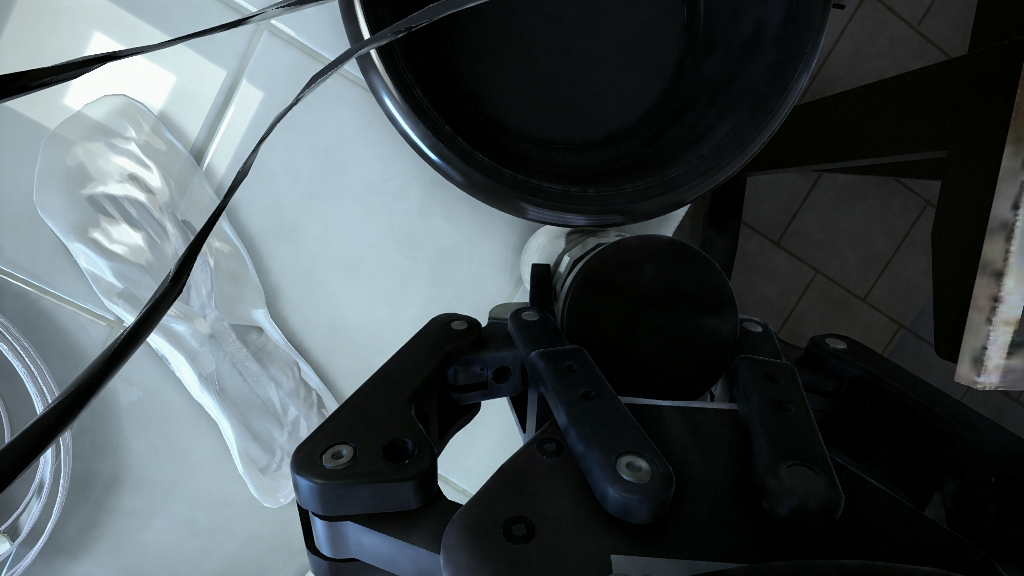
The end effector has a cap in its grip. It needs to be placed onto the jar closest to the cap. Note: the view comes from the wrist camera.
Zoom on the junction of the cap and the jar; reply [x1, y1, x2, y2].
[490, 130, 790, 430]
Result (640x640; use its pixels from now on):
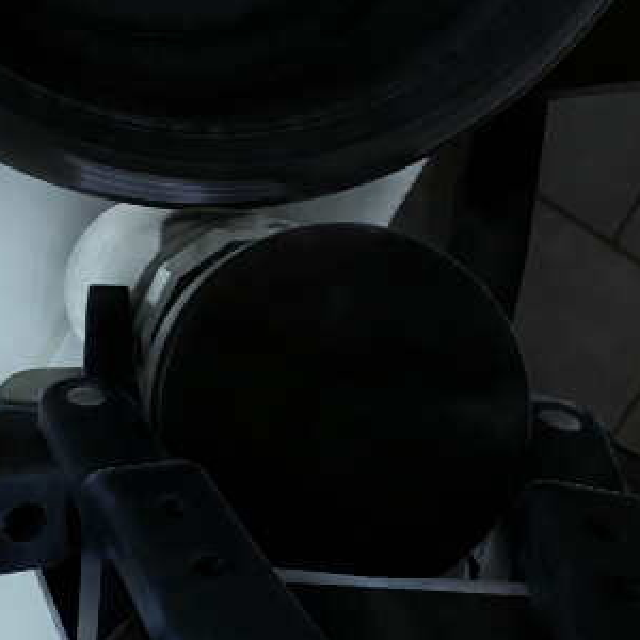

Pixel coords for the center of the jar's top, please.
x=267, y=354

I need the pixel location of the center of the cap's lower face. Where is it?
x=317, y=407

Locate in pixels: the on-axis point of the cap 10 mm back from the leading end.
x=340, y=413

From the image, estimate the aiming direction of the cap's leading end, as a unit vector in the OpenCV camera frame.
[-0.01, -0.01, 1.00]

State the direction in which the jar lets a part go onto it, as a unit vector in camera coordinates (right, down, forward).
[-0.10, -0.18, 0.98]

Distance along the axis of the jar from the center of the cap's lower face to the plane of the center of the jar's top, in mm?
24.6 mm

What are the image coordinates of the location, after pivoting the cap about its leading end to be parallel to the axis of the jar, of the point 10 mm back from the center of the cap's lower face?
x=348, y=428

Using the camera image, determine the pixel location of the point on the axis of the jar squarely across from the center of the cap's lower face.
x=328, y=392

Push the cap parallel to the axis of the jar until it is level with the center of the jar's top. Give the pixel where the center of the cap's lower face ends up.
x=258, y=366

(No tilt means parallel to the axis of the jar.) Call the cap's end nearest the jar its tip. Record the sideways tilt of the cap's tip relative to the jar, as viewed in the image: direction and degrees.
Right, 5°

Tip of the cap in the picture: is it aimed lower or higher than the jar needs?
lower

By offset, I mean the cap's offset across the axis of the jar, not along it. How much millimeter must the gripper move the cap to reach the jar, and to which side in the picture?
1.3 mm to the right

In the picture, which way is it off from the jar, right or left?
left

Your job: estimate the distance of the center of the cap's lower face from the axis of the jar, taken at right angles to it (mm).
2.3 mm

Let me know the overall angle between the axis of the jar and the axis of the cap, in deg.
11 deg
